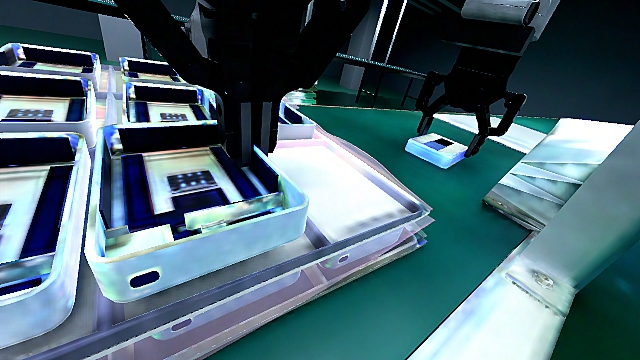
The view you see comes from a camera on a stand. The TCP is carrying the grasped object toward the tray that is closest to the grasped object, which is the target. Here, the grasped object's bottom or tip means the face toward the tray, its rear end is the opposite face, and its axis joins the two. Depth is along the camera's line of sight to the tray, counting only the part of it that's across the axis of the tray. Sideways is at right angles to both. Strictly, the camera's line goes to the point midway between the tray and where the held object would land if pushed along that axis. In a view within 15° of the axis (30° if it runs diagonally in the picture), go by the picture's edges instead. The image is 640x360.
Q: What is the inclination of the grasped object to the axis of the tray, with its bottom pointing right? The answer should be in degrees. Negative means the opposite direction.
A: 3

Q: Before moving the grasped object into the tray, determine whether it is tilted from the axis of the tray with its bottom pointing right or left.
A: Right

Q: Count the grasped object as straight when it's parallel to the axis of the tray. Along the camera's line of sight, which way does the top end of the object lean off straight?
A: Away from the camera

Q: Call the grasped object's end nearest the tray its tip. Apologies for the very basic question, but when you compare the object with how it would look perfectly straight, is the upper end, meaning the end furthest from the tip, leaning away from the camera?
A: Yes

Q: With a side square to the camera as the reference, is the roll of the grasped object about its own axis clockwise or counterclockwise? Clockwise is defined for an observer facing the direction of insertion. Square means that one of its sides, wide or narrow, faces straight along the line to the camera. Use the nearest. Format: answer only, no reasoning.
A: Counterclockwise

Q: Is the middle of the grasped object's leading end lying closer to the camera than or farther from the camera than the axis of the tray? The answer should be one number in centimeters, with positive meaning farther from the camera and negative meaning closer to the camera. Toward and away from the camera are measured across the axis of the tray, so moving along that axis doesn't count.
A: -0.87

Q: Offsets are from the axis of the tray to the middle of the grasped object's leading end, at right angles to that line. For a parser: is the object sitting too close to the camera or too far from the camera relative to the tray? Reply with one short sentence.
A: It is too close to the camera.

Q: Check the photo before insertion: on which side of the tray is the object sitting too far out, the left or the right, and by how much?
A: The left, 5.6 mm

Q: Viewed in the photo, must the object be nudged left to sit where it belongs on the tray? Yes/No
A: No
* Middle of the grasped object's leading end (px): (195, 191)
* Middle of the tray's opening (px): (207, 192)
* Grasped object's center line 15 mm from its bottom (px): (192, 165)
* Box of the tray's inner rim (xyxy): [109, 143, 327, 326]
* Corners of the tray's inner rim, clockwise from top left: (110, 149), (242, 143), (327, 245), (109, 326)
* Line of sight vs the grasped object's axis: 57°
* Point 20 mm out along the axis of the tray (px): (206, 160)
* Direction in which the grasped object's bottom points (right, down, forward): [-0.15, 0.86, 0.49]
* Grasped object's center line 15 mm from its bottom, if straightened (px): (194, 165)
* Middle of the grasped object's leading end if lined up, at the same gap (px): (207, 182)
